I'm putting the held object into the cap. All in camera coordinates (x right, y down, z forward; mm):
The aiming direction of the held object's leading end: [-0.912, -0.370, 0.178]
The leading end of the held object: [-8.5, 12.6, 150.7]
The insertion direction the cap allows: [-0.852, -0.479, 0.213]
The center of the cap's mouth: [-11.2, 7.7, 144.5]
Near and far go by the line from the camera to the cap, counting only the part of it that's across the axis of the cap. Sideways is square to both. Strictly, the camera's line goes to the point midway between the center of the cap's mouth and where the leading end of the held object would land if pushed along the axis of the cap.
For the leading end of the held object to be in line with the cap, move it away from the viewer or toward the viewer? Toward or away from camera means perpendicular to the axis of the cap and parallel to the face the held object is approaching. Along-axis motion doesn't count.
Toward
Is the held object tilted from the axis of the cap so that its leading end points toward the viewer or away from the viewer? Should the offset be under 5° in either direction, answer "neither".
neither
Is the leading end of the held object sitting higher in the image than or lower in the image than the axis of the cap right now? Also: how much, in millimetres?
2.4 mm lower
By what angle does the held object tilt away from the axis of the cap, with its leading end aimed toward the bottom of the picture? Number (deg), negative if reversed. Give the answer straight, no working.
7
